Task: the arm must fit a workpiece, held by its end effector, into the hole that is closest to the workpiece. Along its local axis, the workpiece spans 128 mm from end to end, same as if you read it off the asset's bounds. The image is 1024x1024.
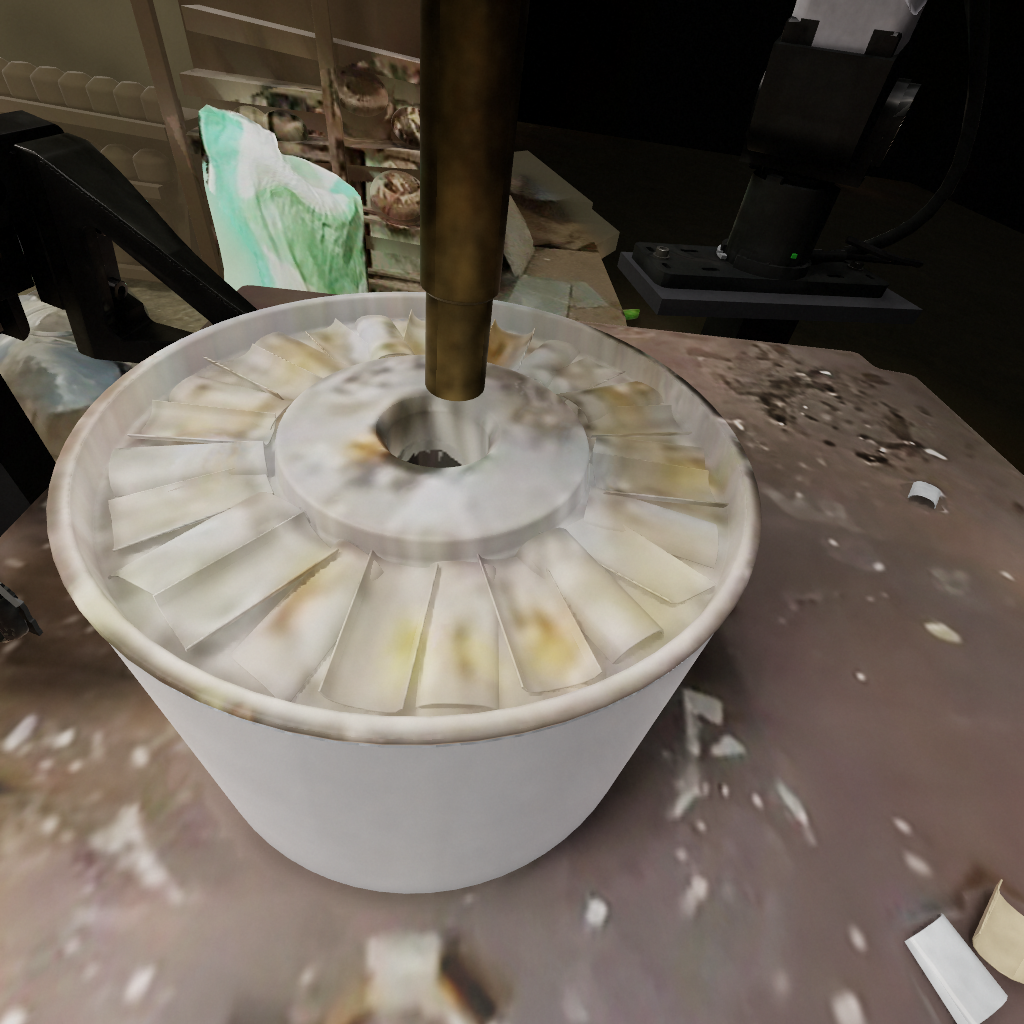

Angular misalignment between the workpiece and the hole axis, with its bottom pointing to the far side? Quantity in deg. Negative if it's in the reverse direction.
0

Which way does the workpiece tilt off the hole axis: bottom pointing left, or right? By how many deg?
left, 1 deg

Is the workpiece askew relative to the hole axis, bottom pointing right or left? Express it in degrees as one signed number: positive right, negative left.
-1

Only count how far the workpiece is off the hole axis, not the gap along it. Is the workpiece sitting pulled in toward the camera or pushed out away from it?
Pushed out away from the camera, 11.7 mm.

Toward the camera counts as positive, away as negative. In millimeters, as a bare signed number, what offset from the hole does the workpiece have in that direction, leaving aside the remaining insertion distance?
-11.7

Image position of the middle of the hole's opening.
(439, 427)

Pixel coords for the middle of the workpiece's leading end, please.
(454, 385)

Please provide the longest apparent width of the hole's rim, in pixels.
121 px

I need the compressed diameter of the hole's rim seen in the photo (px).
70 px

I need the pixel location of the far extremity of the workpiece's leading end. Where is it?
(455, 370)

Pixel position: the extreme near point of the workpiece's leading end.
(454, 402)

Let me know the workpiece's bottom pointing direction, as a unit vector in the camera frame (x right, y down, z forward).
[-0.12, 0.72, 0.69]

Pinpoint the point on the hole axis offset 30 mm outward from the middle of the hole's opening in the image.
(441, 282)

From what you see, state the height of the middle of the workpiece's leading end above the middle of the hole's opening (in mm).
3.3 mm

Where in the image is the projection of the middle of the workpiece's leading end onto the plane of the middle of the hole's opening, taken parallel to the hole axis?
(454, 398)
